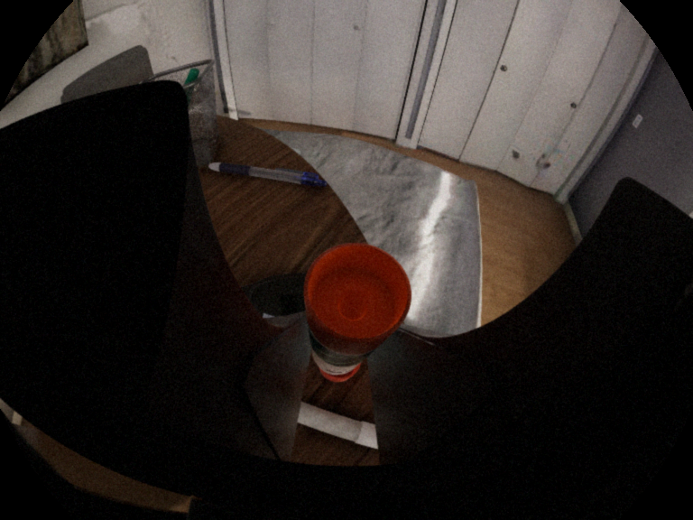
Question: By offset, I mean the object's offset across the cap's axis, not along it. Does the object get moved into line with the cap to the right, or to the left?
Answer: right
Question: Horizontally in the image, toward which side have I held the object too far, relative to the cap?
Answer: The left.
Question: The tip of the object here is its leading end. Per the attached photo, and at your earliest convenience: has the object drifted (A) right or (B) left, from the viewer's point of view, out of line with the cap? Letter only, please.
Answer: B
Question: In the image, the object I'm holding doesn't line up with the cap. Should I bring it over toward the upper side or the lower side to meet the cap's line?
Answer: lower
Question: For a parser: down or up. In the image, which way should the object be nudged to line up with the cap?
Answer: down
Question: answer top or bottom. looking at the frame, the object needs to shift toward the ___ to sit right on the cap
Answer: bottom
